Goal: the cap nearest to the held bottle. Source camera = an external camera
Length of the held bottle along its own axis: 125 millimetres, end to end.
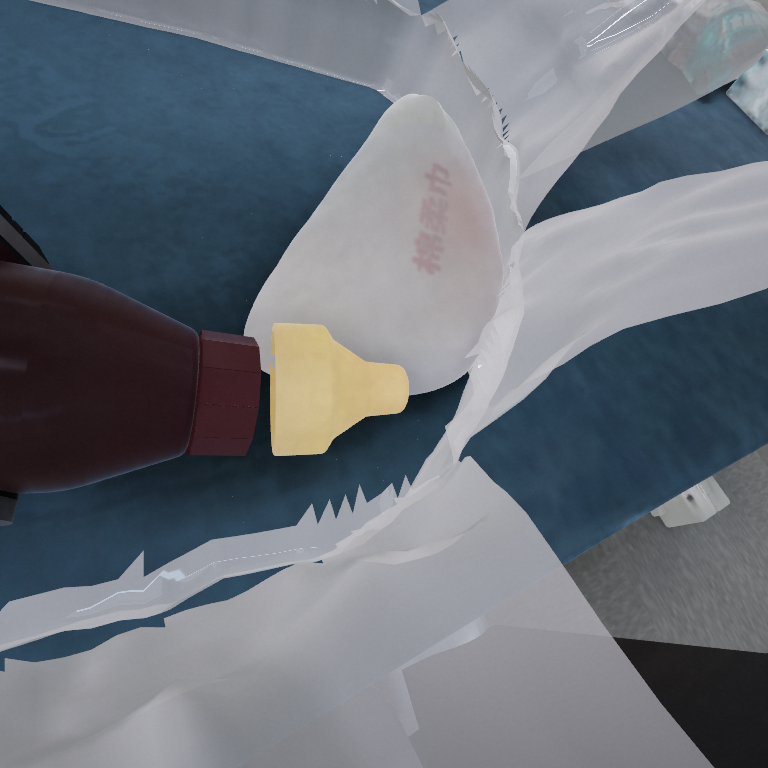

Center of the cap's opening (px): (272, 389)
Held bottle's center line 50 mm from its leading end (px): (46, 380)
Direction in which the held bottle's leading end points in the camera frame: [0.87, 0.10, 0.48]
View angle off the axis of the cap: 87.4 deg
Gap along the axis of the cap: 8 mm
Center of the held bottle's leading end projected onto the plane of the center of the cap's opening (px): (273, 396)
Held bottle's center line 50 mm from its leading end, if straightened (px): (57, 398)
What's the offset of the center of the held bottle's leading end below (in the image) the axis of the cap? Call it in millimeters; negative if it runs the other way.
+2
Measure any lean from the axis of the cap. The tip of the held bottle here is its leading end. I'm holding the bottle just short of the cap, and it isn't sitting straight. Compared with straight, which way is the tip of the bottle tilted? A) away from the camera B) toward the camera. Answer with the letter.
A
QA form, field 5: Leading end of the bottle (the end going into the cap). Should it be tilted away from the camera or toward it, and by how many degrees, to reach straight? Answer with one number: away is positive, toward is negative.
-11.5°
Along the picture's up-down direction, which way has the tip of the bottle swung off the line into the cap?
Downward
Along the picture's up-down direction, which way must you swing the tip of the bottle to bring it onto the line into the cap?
Upward
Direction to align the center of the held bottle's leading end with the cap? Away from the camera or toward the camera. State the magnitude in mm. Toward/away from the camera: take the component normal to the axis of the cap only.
Hard to tell from this view: probably between 20 mm toward and 8 mm away. A closer look or another angle would help.
